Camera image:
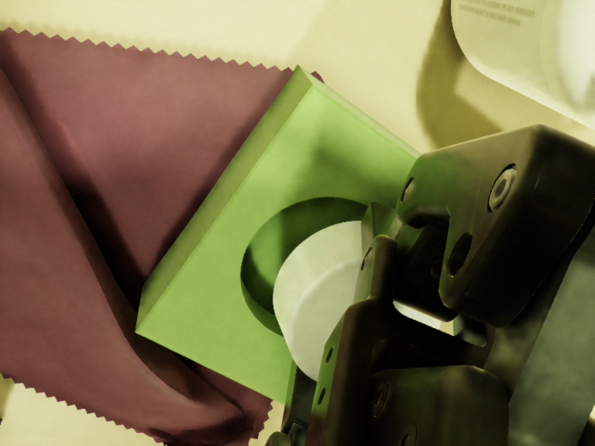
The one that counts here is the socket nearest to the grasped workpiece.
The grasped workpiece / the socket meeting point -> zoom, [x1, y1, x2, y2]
[150, 96, 500, 446]
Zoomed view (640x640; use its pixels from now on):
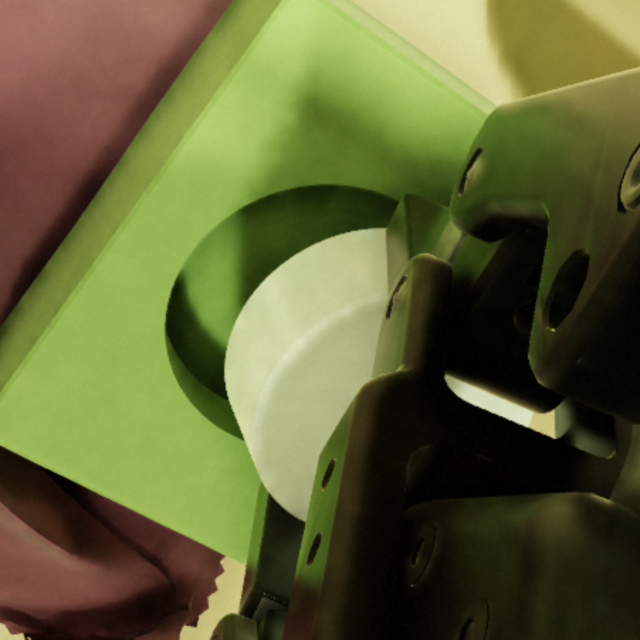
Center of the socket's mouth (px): (316, 324)
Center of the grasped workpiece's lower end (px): (360, 352)
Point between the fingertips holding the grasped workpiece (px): (390, 364)
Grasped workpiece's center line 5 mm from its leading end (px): (370, 369)
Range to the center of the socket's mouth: 18.6 cm
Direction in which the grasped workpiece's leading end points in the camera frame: [-0.25, -0.44, 0.86]
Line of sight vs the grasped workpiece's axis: 38 degrees
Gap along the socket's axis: 3.0 mm
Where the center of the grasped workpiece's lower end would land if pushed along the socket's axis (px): (356, 342)

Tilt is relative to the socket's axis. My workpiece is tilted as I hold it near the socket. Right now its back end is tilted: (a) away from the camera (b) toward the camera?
a

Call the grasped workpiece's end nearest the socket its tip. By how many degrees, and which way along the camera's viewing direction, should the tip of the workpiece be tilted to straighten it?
5° away from the camera

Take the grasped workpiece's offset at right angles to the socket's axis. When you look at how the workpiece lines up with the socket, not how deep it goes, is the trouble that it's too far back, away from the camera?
Yes

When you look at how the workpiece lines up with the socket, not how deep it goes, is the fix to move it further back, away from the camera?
No

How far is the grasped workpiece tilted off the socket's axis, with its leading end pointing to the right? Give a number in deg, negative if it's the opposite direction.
-5

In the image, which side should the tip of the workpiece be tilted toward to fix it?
Right
